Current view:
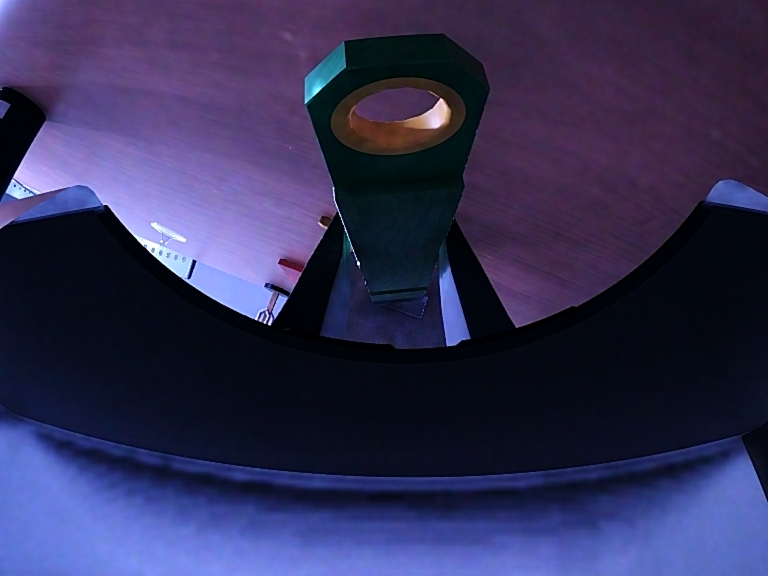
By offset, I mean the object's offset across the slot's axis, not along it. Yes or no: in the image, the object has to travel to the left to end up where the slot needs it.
No

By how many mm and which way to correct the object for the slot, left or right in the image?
1.6 mm right

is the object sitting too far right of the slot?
no

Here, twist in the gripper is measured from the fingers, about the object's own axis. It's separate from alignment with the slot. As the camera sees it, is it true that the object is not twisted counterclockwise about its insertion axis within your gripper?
No

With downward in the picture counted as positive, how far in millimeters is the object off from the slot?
-3.8 mm

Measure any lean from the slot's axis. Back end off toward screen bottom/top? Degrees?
Toward screen bottom, 3°

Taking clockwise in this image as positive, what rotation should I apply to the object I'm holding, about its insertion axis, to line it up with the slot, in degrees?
+25°

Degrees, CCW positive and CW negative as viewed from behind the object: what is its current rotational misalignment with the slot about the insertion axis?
25°
